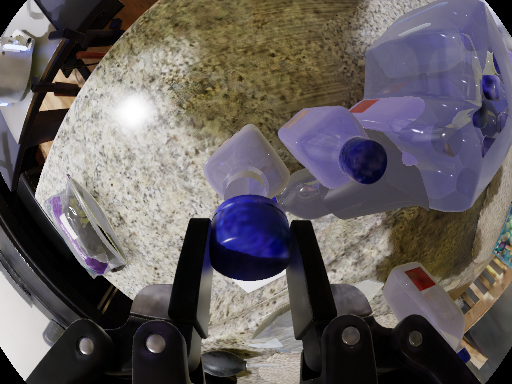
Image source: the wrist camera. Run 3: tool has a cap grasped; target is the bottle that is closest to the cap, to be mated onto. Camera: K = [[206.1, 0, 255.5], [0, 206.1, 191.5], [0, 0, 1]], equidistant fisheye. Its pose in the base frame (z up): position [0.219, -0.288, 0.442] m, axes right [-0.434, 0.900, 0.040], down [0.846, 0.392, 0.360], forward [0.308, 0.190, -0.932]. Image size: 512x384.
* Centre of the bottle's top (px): (245, 197)
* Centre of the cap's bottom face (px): (249, 224)
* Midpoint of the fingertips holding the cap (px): (249, 236)
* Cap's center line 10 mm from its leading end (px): (249, 243)
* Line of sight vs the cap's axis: 45.0°
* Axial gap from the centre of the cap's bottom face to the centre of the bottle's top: 42 mm
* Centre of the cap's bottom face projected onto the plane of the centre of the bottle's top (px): (248, 188)
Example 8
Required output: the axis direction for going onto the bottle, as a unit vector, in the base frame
[0.00, 0.00, -1.00]
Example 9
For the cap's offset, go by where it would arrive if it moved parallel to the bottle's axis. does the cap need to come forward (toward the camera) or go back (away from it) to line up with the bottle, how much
back, 6 mm
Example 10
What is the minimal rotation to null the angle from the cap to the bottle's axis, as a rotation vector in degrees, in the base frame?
[6, -14, 0]
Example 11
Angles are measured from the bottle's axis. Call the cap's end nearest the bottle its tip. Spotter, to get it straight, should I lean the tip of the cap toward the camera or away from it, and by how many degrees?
Away from the camera, 14.8°
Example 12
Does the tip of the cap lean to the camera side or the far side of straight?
It leans to the camera side, by 14.8°.
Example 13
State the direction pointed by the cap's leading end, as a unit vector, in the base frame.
[-0.23, -0.10, -0.97]
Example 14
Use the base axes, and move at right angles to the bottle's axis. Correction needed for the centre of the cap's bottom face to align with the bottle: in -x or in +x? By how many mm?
6 mm +x
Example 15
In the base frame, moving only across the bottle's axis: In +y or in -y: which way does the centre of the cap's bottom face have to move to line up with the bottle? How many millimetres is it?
1 mm +y
